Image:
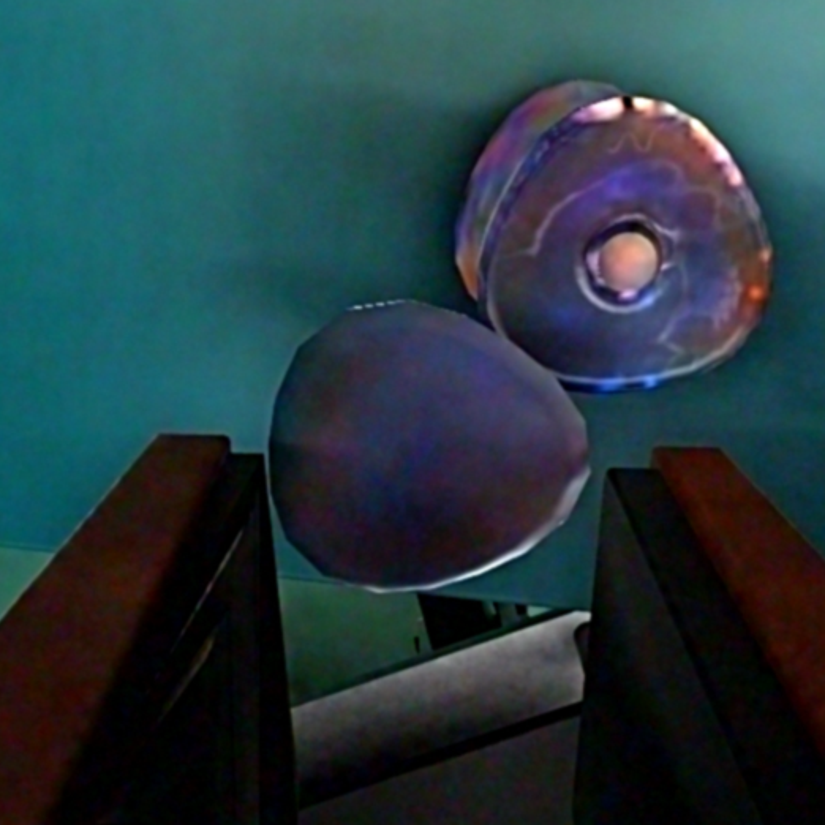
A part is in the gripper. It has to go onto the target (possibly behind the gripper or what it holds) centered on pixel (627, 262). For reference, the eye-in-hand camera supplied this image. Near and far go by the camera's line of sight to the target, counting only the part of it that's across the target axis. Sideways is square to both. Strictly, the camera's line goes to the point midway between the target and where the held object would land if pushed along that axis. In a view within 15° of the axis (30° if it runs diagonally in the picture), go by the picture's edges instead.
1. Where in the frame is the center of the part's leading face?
(421, 450)

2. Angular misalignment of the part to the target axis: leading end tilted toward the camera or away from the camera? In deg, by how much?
Toward, 4°

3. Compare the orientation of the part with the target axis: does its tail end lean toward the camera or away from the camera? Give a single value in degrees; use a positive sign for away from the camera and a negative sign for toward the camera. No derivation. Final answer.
4

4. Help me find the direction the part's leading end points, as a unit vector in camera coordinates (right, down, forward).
[-0.05, -0.40, 0.91]

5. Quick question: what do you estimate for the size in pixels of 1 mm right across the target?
13.3

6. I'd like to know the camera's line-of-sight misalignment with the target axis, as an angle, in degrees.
18°

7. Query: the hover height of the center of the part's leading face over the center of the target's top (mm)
15.9 mm

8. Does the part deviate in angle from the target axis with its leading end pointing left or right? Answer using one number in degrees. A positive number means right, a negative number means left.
3

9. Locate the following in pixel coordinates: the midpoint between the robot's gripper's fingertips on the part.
(435, 644)

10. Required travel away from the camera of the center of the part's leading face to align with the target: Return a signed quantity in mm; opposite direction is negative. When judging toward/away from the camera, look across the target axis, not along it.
-0.4

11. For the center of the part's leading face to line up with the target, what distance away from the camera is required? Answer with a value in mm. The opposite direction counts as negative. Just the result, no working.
-0.4
